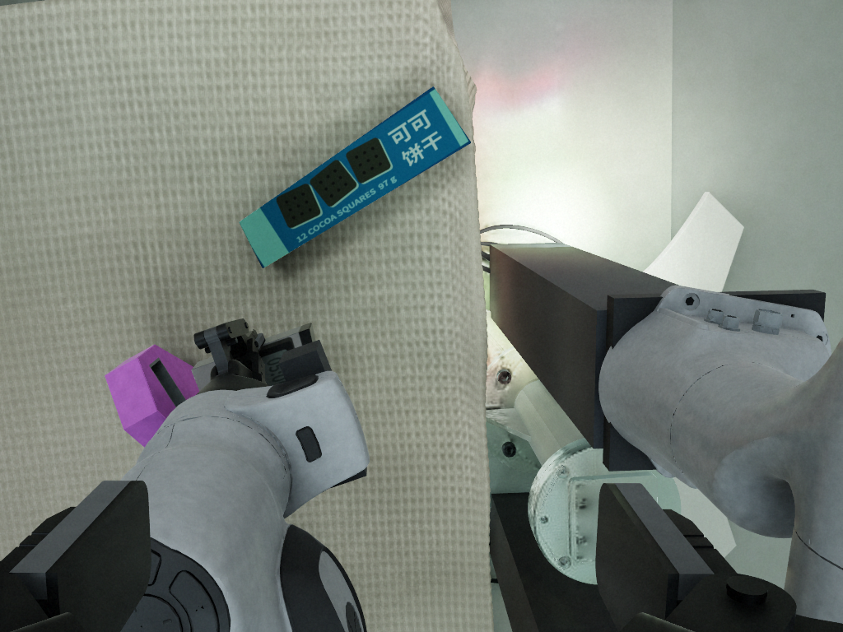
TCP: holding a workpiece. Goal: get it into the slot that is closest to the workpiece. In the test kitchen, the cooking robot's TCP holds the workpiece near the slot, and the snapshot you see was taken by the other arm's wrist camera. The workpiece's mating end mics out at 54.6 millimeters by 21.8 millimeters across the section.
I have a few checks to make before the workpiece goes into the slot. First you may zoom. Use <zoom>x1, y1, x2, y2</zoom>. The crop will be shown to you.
<zoom>110, 290, 340, 520</zoom>
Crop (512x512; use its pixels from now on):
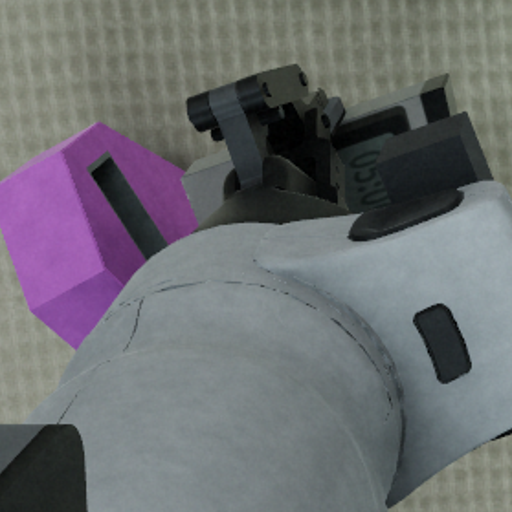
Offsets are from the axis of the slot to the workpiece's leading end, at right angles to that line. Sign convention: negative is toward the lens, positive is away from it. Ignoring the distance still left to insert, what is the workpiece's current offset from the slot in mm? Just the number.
6.1
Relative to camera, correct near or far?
Near
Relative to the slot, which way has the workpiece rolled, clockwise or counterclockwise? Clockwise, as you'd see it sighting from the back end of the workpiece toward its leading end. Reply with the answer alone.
counterclockwise
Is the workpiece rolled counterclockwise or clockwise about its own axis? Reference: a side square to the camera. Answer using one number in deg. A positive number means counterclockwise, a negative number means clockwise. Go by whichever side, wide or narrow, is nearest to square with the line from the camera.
14.6
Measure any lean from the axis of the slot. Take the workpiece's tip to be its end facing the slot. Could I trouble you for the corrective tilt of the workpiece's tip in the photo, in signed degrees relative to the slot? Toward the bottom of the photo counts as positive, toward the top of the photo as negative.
+11.7°
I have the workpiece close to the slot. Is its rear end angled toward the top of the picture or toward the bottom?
Bottom
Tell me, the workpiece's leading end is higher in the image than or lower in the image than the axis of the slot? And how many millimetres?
lower, 13.9 mm
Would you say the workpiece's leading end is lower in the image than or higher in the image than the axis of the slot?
lower
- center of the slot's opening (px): [142, 229]
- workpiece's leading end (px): [212, 233]
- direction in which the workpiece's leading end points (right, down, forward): [-0.96, 0.29, 0.03]
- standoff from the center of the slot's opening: 20.1 mm
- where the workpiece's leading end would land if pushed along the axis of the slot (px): [166, 258]
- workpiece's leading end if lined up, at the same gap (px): [188, 204]
